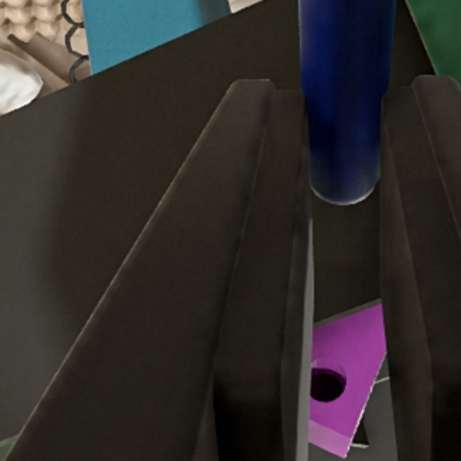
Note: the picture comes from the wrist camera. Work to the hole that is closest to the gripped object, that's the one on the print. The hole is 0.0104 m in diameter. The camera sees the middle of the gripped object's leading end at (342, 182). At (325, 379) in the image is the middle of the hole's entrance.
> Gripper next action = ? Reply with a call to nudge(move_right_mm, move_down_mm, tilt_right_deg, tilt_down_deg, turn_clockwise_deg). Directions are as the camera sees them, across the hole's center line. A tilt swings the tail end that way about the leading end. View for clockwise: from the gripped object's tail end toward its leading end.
nudge(0.5, -4.2, 1, 10, 0)
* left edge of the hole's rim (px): (303, 379)
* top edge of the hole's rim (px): (325, 357)
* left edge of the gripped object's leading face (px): (307, 182)
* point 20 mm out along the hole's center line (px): (327, 359)
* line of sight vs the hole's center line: 12°
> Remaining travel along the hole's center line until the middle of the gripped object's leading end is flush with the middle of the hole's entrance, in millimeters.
Can't tell exactly from nearly end-on: roughly 104 to 125 mm. A look from the side would help.
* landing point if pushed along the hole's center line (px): (322, 397)
